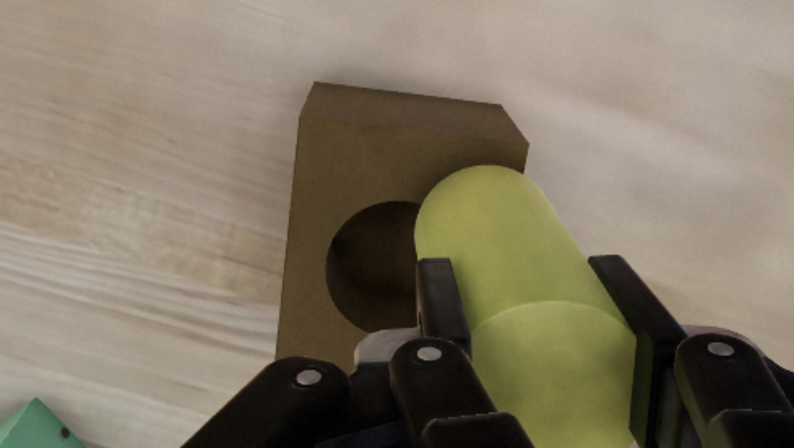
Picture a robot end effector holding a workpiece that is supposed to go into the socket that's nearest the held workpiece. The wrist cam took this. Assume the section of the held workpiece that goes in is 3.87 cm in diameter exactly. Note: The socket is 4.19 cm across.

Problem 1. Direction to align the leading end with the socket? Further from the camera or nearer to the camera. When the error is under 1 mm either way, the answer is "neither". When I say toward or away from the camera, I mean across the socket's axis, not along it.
Further
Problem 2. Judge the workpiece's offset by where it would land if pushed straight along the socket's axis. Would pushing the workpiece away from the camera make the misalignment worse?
No
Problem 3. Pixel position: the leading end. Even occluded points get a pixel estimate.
[483, 233]
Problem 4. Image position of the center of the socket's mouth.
[398, 272]
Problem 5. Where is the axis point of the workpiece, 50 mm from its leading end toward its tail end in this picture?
[517, 324]
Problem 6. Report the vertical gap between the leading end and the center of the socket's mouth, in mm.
3.3 mm
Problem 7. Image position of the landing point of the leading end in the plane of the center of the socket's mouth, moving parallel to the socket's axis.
[482, 228]
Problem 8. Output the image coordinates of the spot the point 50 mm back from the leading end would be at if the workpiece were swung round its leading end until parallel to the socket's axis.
[515, 321]
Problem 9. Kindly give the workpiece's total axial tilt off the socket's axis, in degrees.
1°
